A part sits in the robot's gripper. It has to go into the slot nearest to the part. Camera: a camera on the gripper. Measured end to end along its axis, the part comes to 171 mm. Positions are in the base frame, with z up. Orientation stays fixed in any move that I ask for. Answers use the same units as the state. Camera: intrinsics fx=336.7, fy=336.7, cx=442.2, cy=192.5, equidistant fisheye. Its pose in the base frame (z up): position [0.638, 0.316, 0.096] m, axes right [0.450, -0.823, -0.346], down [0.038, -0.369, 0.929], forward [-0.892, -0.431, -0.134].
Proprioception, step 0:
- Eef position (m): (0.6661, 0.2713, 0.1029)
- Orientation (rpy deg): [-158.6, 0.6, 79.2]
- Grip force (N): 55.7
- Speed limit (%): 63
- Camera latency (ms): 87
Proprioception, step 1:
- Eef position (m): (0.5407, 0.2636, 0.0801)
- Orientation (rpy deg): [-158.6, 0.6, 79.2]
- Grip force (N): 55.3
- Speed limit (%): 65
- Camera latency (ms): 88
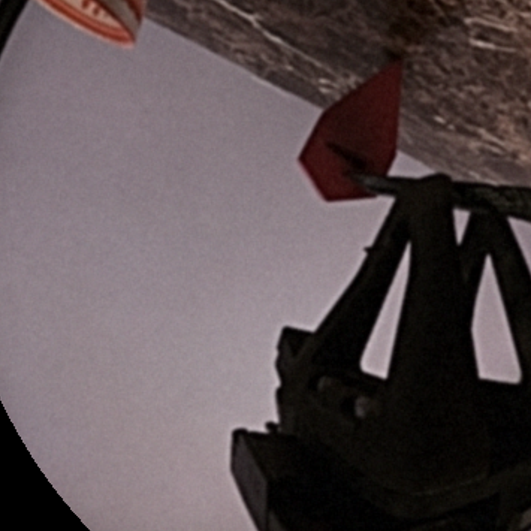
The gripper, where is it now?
(0.5407, 0.2636, 0.0801)

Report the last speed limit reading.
65%

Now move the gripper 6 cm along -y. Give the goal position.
(0.5407, 0.2036, 0.0801)

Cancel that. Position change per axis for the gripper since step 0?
(-0.1254, -0.0077, -0.0228)
